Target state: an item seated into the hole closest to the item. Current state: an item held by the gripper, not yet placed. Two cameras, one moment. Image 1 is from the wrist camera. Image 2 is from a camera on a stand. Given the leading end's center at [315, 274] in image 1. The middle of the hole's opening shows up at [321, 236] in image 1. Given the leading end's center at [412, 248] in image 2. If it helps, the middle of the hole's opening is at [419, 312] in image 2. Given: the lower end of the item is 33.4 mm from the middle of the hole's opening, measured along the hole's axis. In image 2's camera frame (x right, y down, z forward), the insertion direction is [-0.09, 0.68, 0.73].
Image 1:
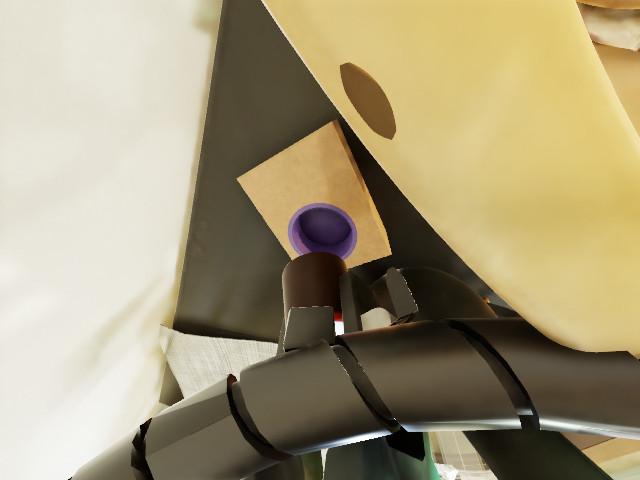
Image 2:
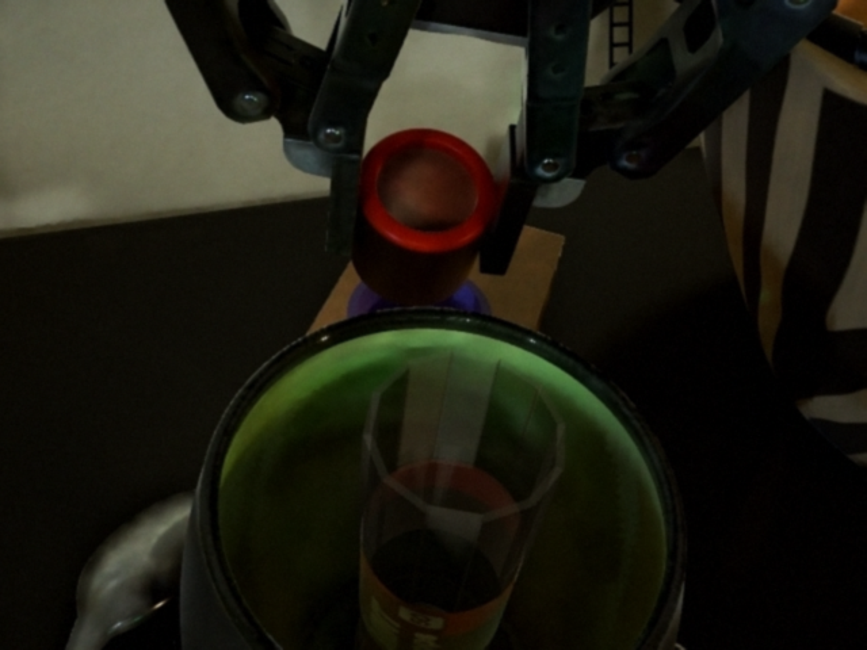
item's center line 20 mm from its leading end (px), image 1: [320, 304]
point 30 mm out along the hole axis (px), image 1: [314, 261]
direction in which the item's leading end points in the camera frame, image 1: [-0.16, -0.65, 0.74]
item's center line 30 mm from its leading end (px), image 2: [426, 197]
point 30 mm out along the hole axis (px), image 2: [427, 246]
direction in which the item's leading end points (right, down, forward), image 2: [-0.15, 0.38, 0.91]
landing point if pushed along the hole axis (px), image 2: [405, 323]
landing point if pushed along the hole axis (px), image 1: [322, 245]

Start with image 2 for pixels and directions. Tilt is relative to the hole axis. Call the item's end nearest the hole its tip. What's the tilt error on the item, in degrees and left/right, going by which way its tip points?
5.1° left

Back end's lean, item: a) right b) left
a

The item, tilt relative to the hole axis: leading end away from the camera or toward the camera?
away

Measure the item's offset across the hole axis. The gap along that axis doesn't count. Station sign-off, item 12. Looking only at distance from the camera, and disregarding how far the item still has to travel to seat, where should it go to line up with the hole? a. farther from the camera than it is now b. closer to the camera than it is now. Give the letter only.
a

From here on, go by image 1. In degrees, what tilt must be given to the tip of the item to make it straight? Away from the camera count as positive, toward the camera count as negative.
+7.5°

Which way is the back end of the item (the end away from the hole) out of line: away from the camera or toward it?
Away from the camera
